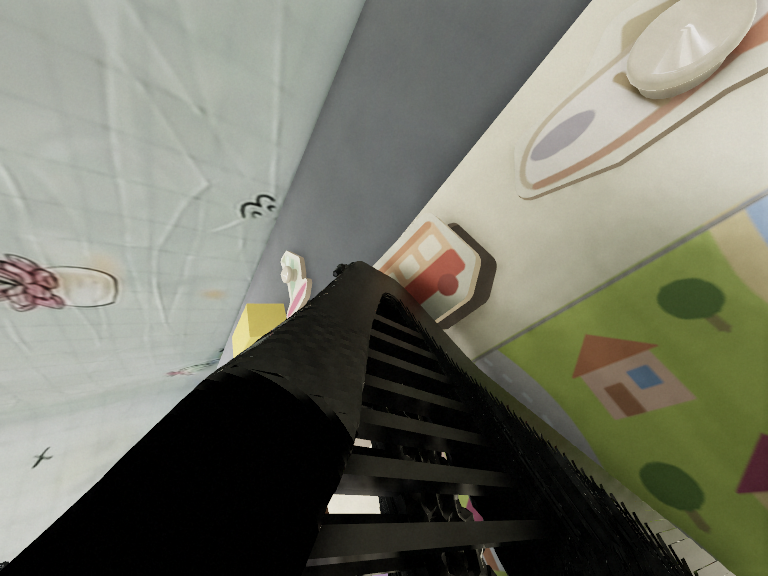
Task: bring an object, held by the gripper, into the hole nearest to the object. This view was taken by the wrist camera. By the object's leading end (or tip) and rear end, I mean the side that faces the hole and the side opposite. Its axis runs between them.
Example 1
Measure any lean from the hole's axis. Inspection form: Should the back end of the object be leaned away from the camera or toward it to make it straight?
The back end should be leaned 8° away from the camera.
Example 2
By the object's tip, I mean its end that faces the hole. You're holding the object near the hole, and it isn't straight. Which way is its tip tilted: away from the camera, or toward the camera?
away
